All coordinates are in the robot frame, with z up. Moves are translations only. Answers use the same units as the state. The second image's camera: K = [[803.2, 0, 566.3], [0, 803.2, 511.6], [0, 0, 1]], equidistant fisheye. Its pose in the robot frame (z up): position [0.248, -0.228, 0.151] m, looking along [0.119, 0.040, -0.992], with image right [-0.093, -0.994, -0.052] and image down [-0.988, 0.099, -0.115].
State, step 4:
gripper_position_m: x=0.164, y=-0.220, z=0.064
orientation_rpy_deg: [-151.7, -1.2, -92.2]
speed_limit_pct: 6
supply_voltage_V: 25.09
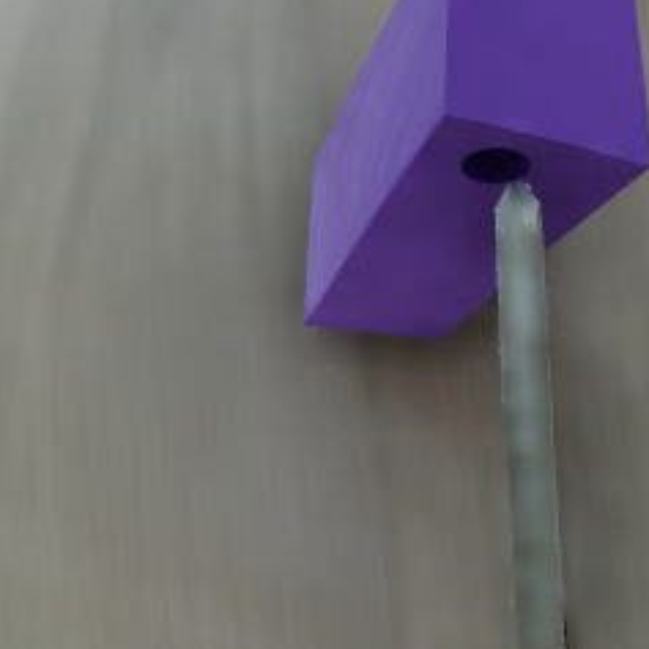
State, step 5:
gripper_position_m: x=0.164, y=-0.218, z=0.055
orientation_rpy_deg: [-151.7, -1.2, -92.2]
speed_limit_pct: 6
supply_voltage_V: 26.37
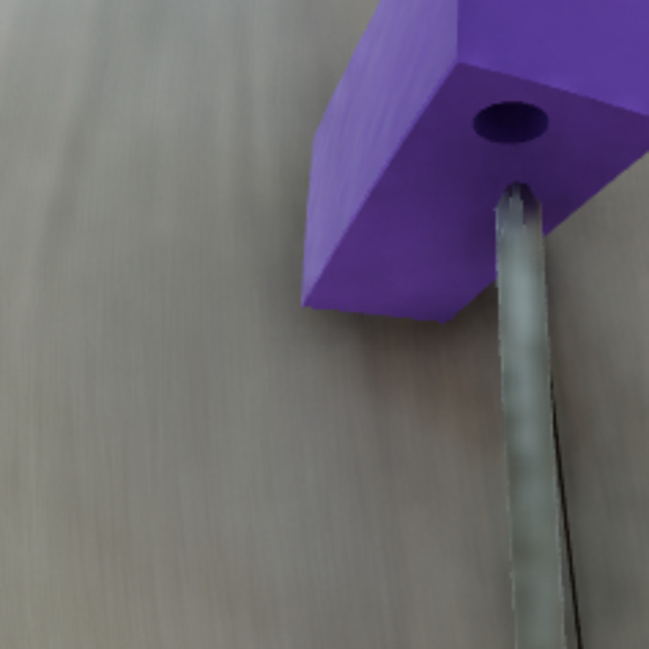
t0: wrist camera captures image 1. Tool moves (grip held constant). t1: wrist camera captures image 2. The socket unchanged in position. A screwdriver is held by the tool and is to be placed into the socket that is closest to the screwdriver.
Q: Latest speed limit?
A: 6%
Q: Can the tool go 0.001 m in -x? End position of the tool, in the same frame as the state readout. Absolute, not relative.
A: x=0.163, y=-0.218, z=0.055
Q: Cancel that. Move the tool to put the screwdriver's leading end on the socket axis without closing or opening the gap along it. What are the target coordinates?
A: x=0.164, y=-0.218, z=0.062
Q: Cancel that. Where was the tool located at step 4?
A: x=0.164, y=-0.220, z=0.064
